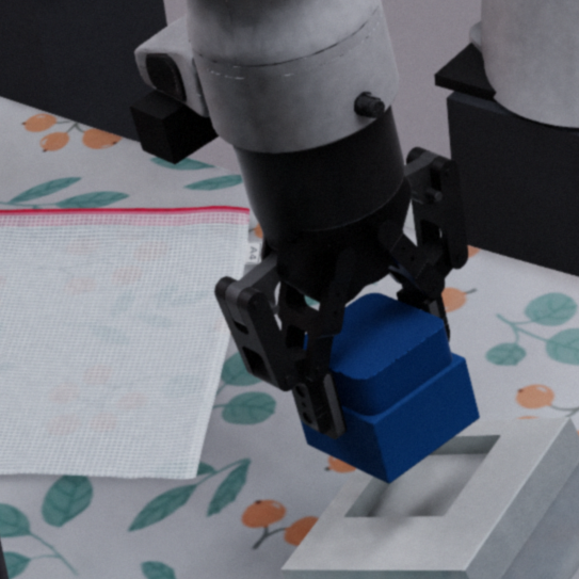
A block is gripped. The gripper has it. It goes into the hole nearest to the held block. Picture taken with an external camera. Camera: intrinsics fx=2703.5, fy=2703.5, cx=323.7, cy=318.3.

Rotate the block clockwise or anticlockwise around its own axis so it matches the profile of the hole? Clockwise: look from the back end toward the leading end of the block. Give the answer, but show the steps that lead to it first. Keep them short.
Across its leading end, its midline runs from [347, 465] to [438, 399]
Matched to the hole, that would run from [362, 469] to [423, 395]
So it's rolled about 18° clockwise
Final answer: Anticlockwise
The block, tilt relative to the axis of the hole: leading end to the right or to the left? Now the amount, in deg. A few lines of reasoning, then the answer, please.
Leading end at [393, 431]
50 mm back along its center line: [371, 349]
If it were straight, that would be at [351, 351]
The difference has a component of 18.1 px to the right
At about 2.05 px/mm, that's 18.1 / 2.05 = 8.8 mm
Its back end leans asin(8.8 / 50) = 10° that way, so its leading end points to the left
Final answer: Left, 10 deg
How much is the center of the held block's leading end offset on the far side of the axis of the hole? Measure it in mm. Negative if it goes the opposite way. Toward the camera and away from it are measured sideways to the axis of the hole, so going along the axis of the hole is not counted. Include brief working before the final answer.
Leading end at [393, 431], hole at [422, 476]
Gap along the axis ≈ 38.9 mm
Pushed straight in, it lands at [424, 492]
Its miss has a component of 15.5 px nearer to the camera
Scale that way ≈ 0.98 px/mm
Offset = 15.5 / 0.98 = 15.8 mm
Final answer: -15.8
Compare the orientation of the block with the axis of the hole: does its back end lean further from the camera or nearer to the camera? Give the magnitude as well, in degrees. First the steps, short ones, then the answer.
Leading end at [393, 431]
50 mm back along its center line: [371, 349]
If it were straight, that would be at [351, 351]
The difference has a component of 5.0 px nearer to the camera
At about 0.92 px/mm, that's 5.0 / 0.92 = 5.4 mm
Its back end leans asin(5.4 / 50) = 6° that way, so its leading end points further from the camera
Final answer: Nearer, 6 deg
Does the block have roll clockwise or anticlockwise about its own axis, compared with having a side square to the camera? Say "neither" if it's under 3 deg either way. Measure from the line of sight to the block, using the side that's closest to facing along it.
Anticlockwise
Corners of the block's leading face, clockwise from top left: [306, 445], [397, 380], [481, 418], [389, 485]
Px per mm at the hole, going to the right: 2.0
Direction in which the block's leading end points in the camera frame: [0.23, 0.82, 0.52]
